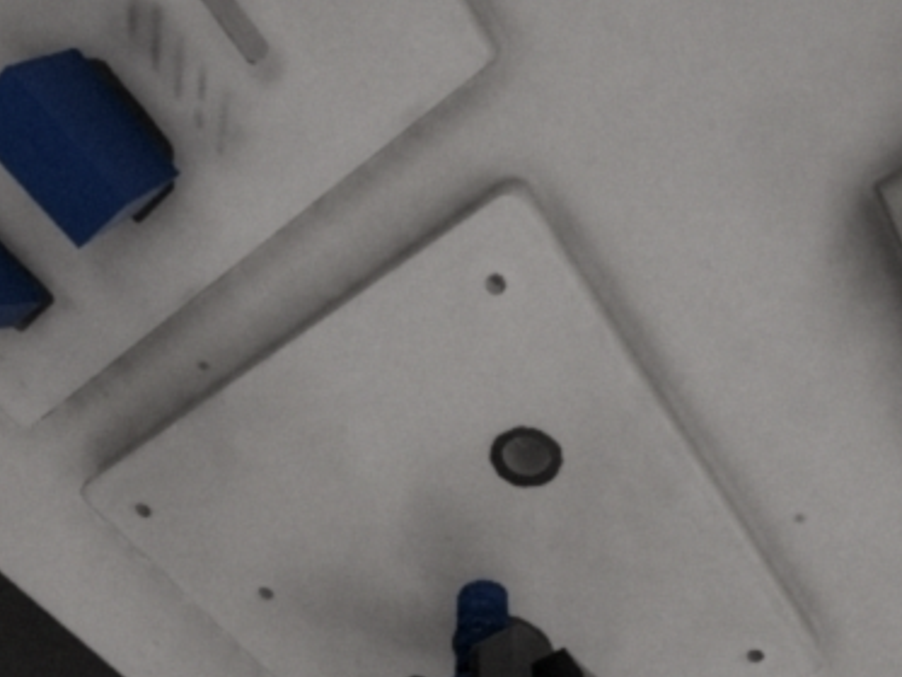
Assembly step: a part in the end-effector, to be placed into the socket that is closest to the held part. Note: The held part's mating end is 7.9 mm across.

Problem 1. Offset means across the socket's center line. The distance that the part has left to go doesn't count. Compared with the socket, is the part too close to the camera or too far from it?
Too far

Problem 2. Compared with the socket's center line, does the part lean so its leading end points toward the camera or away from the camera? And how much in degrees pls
toward, 1°

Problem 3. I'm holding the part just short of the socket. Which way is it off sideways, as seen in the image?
Left.

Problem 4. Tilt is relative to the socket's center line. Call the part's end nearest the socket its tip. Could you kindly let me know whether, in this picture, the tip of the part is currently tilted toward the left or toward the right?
The tip is tilted toward the left.

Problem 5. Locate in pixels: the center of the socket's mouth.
(525, 458)

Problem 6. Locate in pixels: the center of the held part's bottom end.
(482, 596)

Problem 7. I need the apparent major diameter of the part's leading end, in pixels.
50 px

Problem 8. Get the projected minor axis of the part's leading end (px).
36 px

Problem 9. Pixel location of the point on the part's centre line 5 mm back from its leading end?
(482, 619)

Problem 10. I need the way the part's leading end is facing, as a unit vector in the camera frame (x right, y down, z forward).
[-0.01, -0.64, 0.77]

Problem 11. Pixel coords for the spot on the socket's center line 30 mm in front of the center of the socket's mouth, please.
(497, 563)

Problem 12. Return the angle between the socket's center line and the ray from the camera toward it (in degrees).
33°

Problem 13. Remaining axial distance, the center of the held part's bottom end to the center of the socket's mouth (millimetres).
29.3 mm

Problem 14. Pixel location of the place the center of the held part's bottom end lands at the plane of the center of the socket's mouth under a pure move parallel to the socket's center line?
(511, 491)
